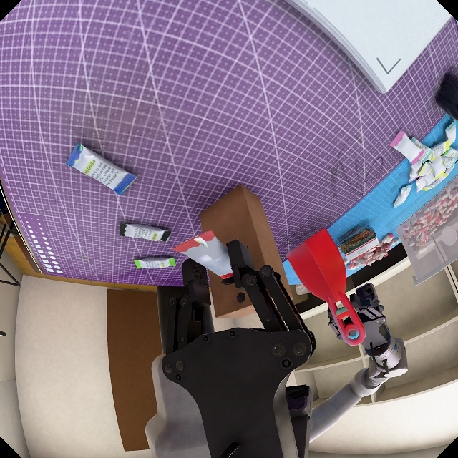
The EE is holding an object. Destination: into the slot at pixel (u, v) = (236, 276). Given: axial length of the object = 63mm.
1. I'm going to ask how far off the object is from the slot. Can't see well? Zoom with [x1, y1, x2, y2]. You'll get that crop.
[160, 180, 310, 330]
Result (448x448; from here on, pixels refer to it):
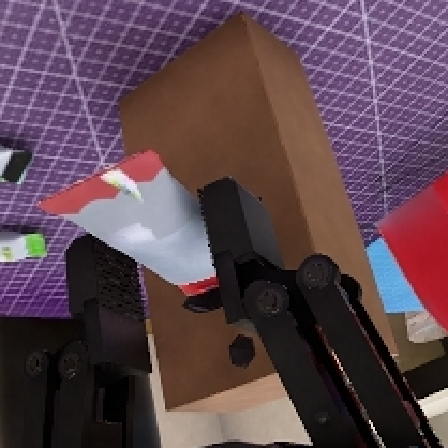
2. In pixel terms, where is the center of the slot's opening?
(227, 286)
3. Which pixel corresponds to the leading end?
(233, 279)
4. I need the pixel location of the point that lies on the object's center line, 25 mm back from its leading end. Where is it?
(186, 247)
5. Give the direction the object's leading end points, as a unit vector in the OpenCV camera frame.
[0.47, 0.47, 0.75]
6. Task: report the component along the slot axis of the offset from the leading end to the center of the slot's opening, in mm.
7.5
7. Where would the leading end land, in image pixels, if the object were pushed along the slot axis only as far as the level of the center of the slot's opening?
(249, 284)
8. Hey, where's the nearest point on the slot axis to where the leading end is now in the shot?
(211, 282)
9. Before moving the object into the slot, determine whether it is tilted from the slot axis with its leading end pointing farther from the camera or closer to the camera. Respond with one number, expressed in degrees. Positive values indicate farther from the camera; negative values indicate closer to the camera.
8.5
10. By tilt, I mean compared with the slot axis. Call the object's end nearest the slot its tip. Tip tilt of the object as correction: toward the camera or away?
As correction, the tip should be tilted 8.5° toward the camera.
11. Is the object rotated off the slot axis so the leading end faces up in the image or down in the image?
Down
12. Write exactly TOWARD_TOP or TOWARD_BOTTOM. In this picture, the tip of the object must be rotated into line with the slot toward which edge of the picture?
TOWARD_TOP
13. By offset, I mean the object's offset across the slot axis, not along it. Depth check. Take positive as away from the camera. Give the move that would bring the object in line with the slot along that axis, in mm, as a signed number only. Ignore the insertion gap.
+7.3
